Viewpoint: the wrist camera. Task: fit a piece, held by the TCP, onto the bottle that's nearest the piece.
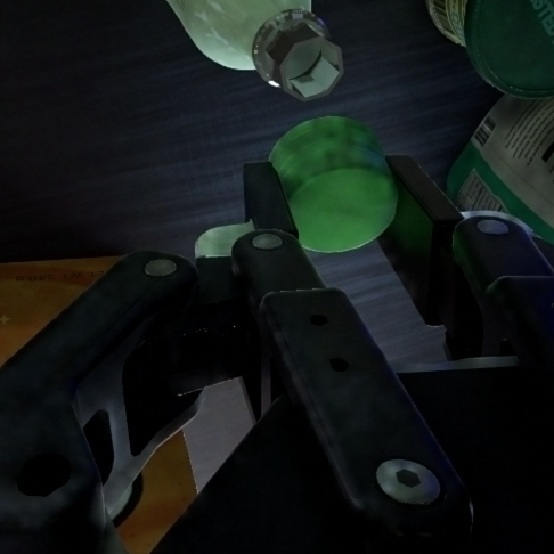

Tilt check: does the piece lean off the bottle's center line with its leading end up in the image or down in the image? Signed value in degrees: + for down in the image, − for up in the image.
-11
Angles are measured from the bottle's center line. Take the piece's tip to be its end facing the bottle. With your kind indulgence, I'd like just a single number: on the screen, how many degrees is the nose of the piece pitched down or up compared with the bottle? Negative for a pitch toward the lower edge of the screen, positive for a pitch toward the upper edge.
+11°
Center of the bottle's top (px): x=312, y=69
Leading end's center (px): x=322, y=158
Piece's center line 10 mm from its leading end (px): x=331, y=187
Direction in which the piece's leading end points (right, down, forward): [-0.07, -0.62, 0.78]
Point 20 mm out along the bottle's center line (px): x=337, y=94
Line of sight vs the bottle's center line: 30°
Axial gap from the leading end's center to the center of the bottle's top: 55 mm
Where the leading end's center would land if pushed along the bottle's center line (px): x=253, y=73
